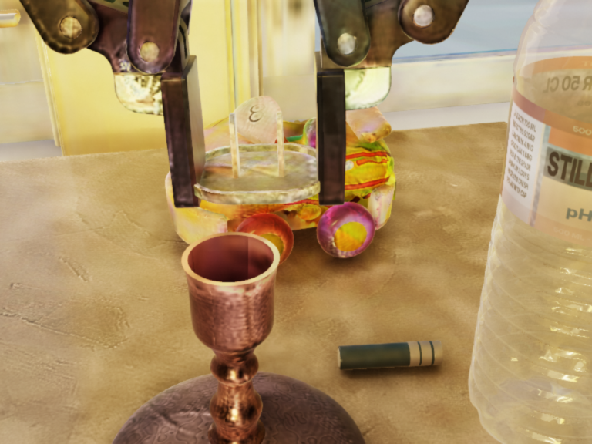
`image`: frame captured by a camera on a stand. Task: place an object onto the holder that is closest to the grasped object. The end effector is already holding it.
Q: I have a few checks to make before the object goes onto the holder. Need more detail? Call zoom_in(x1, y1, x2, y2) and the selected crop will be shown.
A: zoom_in(90, 20, 410, 340)
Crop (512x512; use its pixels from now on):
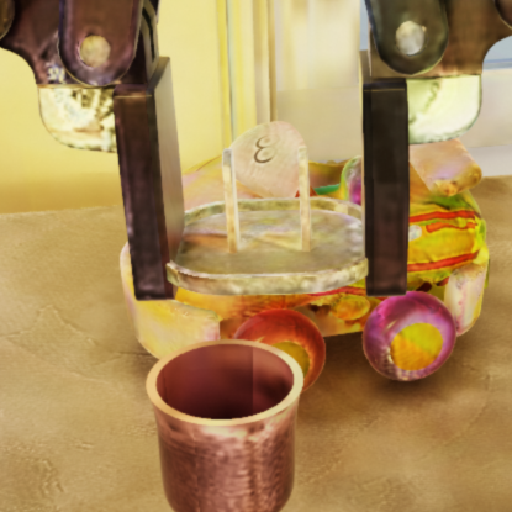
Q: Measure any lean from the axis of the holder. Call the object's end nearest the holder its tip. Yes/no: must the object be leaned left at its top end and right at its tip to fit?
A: no
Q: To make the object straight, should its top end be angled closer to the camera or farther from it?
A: It should be angled closer to the camera.
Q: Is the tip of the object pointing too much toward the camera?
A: Yes
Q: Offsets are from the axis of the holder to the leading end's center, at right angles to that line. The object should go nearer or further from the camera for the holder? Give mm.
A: Further, 3 mm.
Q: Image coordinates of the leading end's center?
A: (271, 252)
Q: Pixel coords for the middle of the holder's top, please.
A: (225, 379)
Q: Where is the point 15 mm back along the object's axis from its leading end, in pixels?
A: (266, 171)
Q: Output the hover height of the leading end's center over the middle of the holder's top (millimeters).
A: 28 mm
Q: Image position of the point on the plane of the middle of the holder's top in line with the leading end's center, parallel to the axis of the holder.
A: (273, 386)
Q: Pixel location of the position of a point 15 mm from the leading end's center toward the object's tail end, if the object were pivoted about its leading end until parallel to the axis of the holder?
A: (269, 173)
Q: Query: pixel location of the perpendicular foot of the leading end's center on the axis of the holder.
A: (219, 246)
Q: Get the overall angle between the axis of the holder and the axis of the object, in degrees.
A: 4°
